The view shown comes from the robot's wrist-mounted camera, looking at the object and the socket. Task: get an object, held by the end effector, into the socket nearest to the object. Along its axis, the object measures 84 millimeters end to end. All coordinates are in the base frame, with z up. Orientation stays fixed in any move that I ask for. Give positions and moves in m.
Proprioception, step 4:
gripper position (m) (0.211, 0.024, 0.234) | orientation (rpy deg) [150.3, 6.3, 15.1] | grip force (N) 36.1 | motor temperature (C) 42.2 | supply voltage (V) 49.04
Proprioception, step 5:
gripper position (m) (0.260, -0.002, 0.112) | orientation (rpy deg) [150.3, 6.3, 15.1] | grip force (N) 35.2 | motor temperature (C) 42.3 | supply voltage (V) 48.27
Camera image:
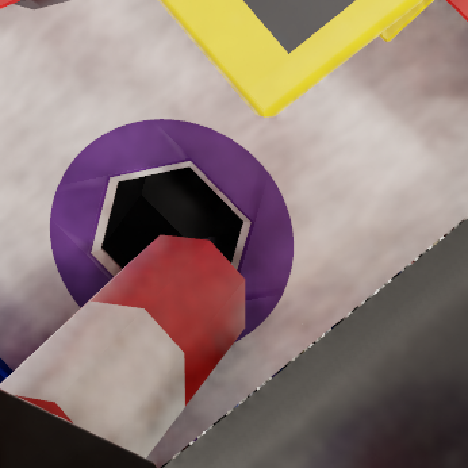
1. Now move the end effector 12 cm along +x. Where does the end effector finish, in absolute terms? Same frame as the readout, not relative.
(0.380, -0.002, 0.112)
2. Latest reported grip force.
35.2 N
